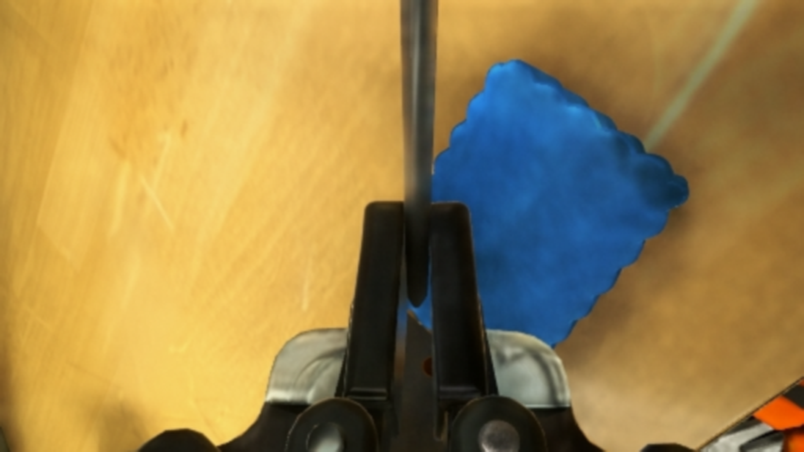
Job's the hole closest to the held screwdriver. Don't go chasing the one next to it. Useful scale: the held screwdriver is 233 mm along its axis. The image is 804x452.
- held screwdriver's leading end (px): [416, 305]
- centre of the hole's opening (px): [435, 366]
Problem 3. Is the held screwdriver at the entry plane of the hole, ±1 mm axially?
no
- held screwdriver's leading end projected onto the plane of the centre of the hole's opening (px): [415, 380]
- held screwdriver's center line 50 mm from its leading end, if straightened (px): [420, 72]
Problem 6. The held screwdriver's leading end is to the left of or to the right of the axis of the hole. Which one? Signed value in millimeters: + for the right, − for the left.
-4.7
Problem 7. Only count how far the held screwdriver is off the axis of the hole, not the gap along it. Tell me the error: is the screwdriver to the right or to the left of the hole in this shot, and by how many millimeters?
To the left, 4.7 millimeters
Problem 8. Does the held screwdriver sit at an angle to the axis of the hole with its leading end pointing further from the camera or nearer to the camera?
further
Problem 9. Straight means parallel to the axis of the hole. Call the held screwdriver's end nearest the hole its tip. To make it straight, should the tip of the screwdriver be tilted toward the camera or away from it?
The tip should be tilted 8° toward the camera.
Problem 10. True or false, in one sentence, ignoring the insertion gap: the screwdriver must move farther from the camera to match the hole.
True, it must move farther from the camera.
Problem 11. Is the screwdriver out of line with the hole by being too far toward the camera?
Yes
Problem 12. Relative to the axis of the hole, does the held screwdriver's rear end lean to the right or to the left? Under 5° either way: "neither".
neither
